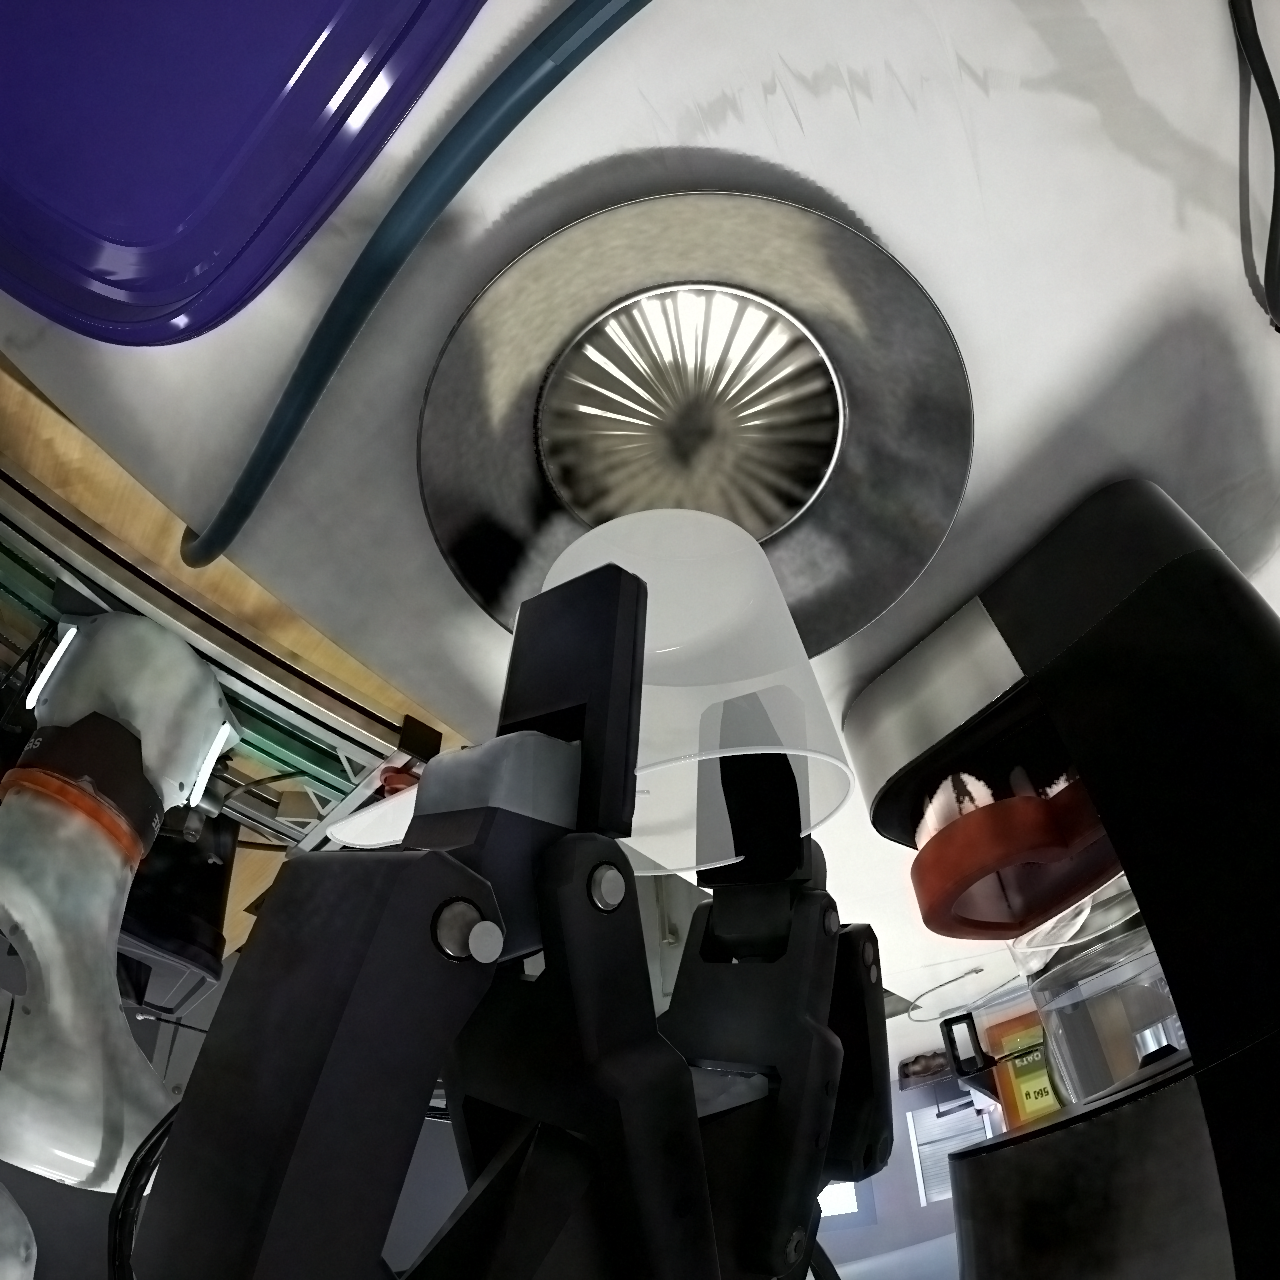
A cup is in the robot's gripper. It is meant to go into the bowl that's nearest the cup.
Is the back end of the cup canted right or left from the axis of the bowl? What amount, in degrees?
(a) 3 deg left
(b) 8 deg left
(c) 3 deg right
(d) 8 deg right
c
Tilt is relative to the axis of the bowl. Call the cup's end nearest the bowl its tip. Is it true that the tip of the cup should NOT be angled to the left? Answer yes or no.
yes
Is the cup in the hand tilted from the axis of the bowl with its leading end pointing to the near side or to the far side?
near side
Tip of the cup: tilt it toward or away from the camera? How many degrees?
Away, 10°
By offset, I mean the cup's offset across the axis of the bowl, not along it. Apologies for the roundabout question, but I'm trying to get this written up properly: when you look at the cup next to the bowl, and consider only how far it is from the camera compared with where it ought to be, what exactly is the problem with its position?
It's too far from the camera
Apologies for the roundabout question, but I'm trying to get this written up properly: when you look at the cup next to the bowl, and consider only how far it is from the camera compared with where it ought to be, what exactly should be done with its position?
Move it closer to the camera
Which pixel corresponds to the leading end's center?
(655, 588)
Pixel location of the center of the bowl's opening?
(708, 487)
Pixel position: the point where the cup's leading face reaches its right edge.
(764, 564)
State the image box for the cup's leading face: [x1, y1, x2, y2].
[543, 503, 763, 655]
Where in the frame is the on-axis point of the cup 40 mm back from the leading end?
(693, 778)
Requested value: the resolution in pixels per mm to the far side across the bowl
3.7
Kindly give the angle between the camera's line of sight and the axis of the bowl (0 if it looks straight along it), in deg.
31 deg
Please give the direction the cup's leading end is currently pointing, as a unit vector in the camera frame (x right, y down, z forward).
[-0.14, -0.79, 0.60]
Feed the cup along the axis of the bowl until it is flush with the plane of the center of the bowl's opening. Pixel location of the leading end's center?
(646, 502)
